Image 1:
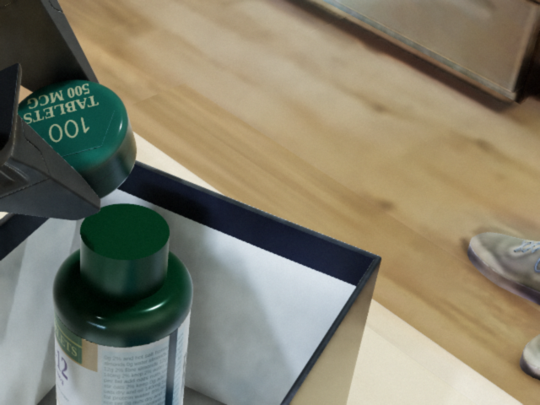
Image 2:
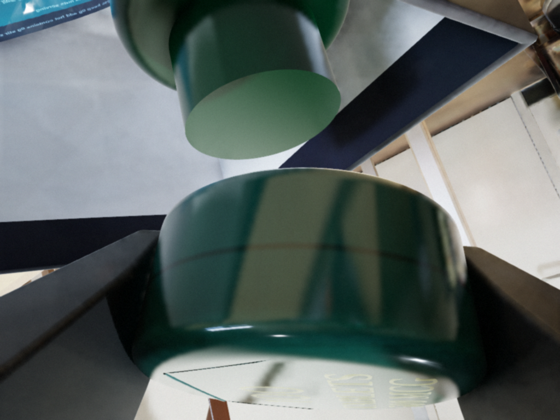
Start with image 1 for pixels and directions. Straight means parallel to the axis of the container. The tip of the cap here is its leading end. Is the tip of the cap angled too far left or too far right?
Too far right
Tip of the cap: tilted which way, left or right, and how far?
13.1° to the right
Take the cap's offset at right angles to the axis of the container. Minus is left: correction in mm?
16 mm
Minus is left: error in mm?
-16 mm
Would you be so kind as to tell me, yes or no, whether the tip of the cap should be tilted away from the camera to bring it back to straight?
No
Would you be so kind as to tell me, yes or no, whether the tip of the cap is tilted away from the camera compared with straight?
Yes
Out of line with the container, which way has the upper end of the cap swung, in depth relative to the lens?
Toward the lens
